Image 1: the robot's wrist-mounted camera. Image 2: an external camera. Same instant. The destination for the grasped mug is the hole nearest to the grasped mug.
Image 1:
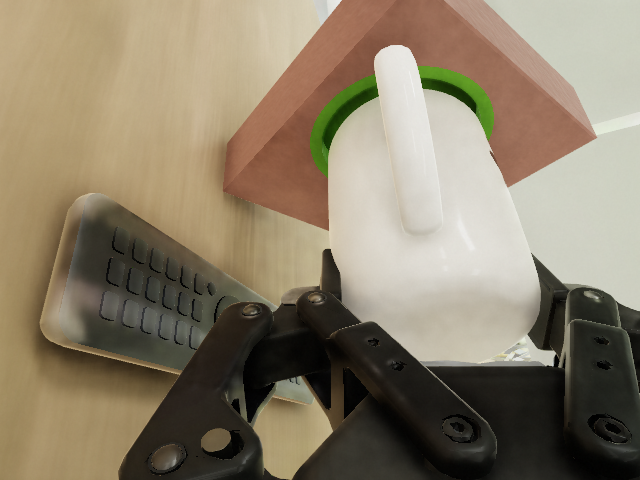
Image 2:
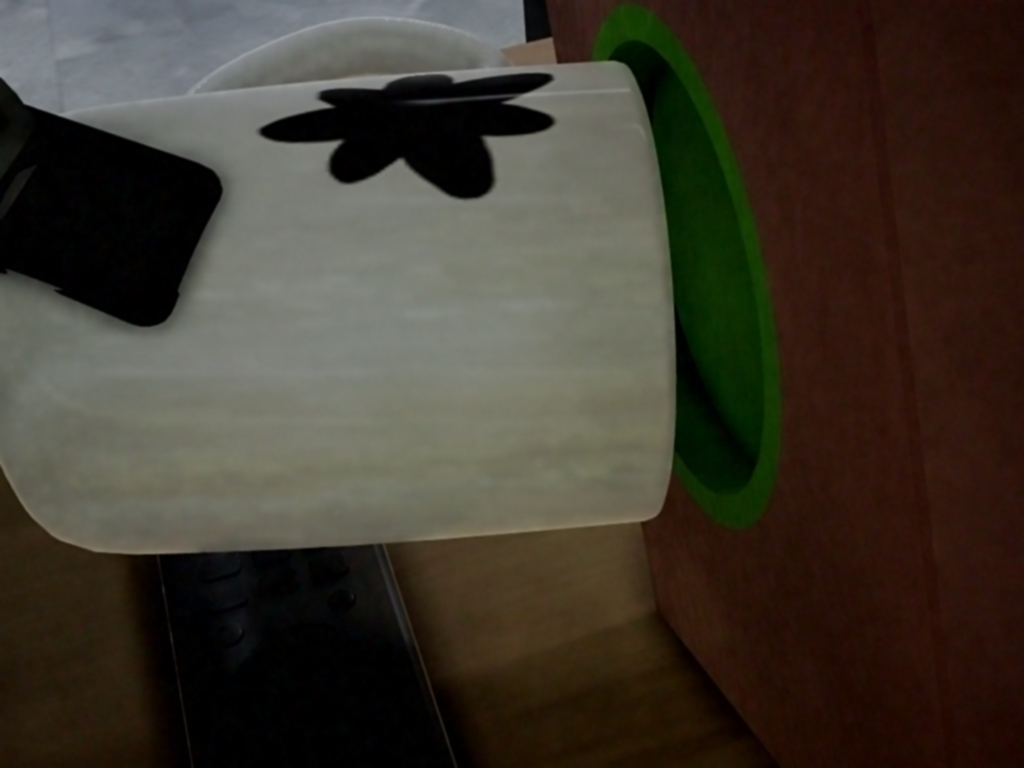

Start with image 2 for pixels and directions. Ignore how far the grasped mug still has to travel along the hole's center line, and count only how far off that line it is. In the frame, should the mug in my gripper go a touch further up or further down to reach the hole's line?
up
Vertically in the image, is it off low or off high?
Low
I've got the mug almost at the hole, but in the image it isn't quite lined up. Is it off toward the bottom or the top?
bottom
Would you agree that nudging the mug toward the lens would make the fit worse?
Yes
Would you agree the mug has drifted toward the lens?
Yes
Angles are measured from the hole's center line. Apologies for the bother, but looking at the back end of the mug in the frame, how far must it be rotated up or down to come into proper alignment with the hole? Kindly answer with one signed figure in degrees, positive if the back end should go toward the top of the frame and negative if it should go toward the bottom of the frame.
-9.0°
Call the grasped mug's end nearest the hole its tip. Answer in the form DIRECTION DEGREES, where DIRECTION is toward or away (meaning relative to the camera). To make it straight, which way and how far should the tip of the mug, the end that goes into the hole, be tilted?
away 6.5
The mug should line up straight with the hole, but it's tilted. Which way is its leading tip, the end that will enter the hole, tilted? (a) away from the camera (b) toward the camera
b
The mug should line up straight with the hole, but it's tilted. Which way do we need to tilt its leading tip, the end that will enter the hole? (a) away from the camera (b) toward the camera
a
